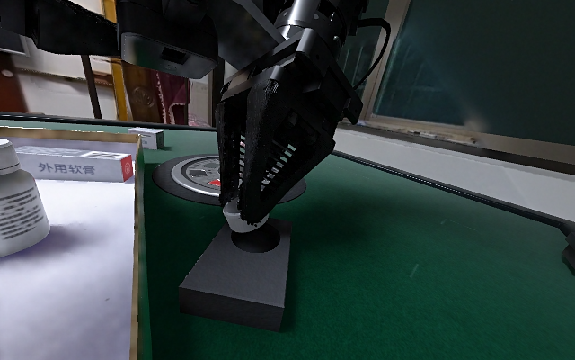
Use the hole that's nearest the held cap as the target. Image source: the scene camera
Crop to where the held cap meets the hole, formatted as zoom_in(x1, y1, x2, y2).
zoom_in(190, 150, 300, 260)
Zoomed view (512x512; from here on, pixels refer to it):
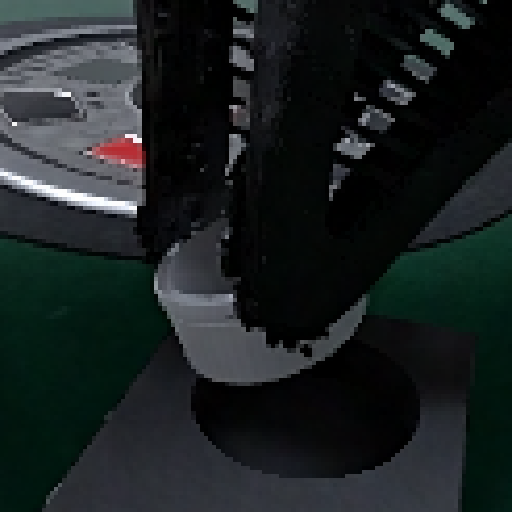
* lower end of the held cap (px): (280, 324)
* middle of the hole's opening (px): (309, 396)
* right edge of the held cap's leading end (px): (369, 303)
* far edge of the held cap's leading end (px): (287, 276)
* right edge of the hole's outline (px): (421, 404)
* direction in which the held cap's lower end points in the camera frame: [0.21, 0.90, 0.39]
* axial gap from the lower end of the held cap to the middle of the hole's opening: 7.5 mm
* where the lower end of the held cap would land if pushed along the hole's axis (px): (276, 363)
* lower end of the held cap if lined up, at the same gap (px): (314, 356)
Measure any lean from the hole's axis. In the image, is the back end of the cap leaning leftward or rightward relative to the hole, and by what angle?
Leftward, 22°
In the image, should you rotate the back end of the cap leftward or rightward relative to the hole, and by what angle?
Rightward, 22°
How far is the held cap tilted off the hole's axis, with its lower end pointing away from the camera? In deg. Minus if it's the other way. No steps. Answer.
1
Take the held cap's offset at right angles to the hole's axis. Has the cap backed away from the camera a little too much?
Yes
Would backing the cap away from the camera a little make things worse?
Yes
